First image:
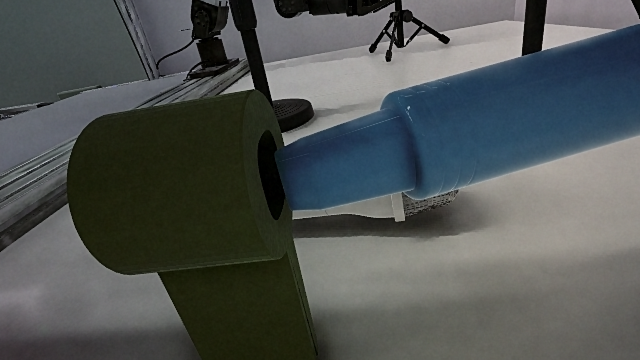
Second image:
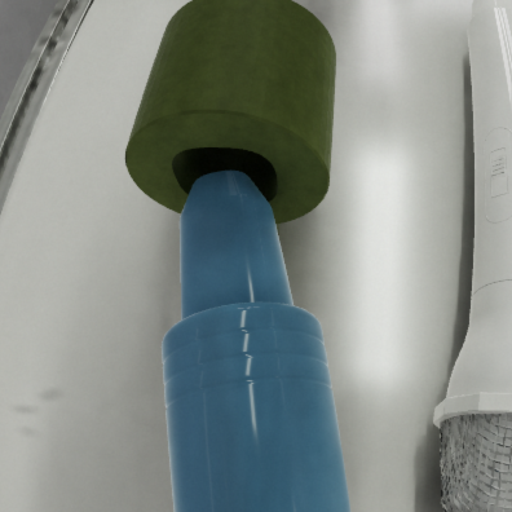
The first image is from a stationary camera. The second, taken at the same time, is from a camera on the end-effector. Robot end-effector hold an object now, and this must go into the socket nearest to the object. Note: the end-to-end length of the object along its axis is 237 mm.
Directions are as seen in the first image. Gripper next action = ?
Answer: Tilt the object's back end 8 degrees down in the image and 12 degrees toward the camera, pivoting on its leading end. Shift the object 2.5 mm up in the image and 0.5 mm toward the camera. Then slide it straight in.
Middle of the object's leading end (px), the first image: (281, 181)
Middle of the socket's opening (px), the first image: (272, 174)
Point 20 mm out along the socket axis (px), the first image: (343, 164)
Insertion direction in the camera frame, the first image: [-0.98, 0.13, 0.12]
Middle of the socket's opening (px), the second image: (225, 178)
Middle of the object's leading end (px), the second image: (223, 191)
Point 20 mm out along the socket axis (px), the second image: (212, 256)
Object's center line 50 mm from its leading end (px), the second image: (249, 404)
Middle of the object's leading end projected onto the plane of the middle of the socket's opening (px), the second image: (225, 184)
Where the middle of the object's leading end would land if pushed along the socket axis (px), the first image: (274, 182)
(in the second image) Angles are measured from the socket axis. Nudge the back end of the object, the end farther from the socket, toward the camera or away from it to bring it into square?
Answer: Away from it
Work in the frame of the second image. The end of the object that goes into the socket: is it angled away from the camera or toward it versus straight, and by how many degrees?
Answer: Away from the camera, 6°
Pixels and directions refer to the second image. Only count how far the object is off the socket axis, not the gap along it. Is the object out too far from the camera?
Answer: Yes
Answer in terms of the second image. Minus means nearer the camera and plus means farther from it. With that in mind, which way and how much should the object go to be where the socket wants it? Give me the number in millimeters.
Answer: -2.5 mm
